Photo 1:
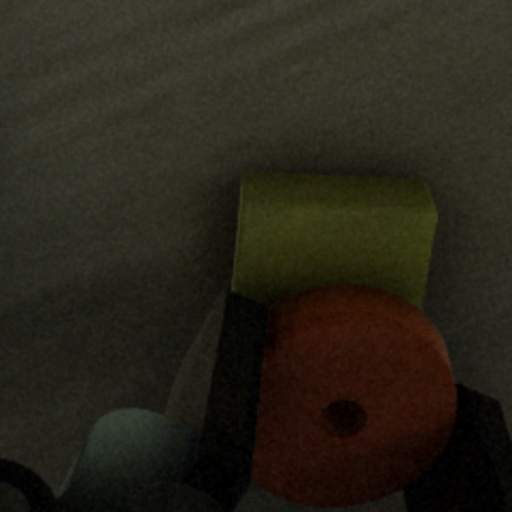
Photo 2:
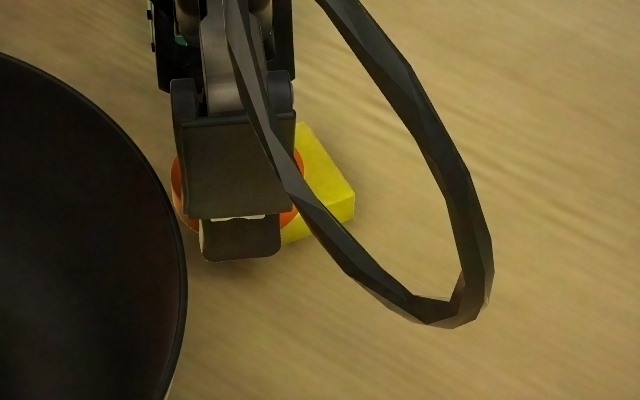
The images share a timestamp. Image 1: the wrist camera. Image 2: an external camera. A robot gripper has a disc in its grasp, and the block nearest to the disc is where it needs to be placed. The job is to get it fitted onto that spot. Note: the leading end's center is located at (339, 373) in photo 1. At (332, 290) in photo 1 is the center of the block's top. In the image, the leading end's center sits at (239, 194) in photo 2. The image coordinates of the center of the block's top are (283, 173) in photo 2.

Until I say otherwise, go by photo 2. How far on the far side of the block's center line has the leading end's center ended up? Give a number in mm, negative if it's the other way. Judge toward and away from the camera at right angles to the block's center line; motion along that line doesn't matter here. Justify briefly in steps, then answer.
Photo 2: leading end at (239, 194), block at (283, 173)
Photo 1: leading end at (339, 373), block at (332, 290)
Let g be the gap along the axis, d the offset away from photo 2's camera, and s the offset to the right in photo 2
s ≈ -12.4 mm
In photo 2 it looks -6.5 mm out along the axis: 0.65 g + 0.76 d + 0.01 s = -6.5
In photo 1 it looks 13.4 mm out along the axis: 0.59 g - 0.54 d - 0.6 s = 13.4
Solving: g = 1.4 mm, d = -9.6 mm
So: -9.6
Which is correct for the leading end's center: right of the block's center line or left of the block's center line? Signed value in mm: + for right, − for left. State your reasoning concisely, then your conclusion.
Leading end at (239, 194), block at (283, 173)
Gap along the axis ≈ 1.4 mm
Pushed straight on, it lands at (239, 198)
Its miss has a component of 44.1 px left
Scale that way ≈ 3.55 px/mm
Offset = 44.1 / 3.55 = 12.4 mm
So: -12.4
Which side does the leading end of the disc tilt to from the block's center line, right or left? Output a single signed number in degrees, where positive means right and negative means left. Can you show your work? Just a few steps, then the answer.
Leading end at (239, 194)
10 mm back along its center line: (237, 170)
If it were straight, that would be at (239, 171)
The difference has a component of 1.7 px left
At about 3.64 px/mm, that's 1.7 / 3.64 = 0.5 mm
Its rear end leans asin(0.5 / 10) = 3° that way, so its leading end points right
So: 3
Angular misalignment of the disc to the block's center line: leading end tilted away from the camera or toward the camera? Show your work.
If it were straight, the disc would be seen about 40° from end-on
It's seen about 43° from end-on
Its rear end leans 43 - 40 = 3° away from the camera, so its leading end points toward the camera
So: Toward
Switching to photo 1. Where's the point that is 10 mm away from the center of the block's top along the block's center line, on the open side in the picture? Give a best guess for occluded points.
(339, 330)
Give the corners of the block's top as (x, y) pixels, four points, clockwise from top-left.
(241, 203), (441, 210), (414, 366), (226, 368)
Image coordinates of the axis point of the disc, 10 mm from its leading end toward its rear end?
(341, 419)
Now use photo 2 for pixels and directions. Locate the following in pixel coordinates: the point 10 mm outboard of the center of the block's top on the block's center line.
(284, 149)
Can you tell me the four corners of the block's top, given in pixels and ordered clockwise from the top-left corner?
(210, 152), (305, 118), (357, 193), (260, 230)
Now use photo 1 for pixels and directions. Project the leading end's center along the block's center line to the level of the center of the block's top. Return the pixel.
(338, 368)
